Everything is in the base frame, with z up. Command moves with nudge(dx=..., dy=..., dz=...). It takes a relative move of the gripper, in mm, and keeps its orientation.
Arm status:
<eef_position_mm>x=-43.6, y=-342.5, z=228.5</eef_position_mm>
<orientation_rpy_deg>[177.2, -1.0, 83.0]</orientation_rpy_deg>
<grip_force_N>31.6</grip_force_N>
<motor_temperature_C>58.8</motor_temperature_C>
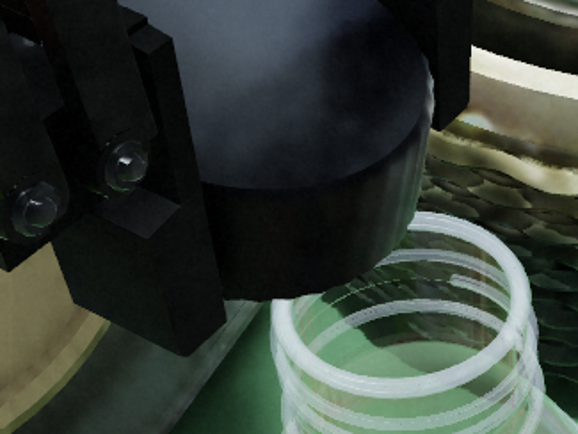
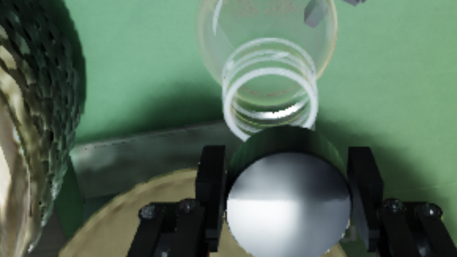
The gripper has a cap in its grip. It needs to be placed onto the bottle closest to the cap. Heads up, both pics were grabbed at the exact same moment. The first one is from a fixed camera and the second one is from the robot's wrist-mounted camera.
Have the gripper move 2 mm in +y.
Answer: nudge(dx=0.0, dy=2.0, dz=0.0)

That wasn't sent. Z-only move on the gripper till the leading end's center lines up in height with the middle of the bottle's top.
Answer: nudge(dx=0.0, dy=0.0, dz=-16.6)
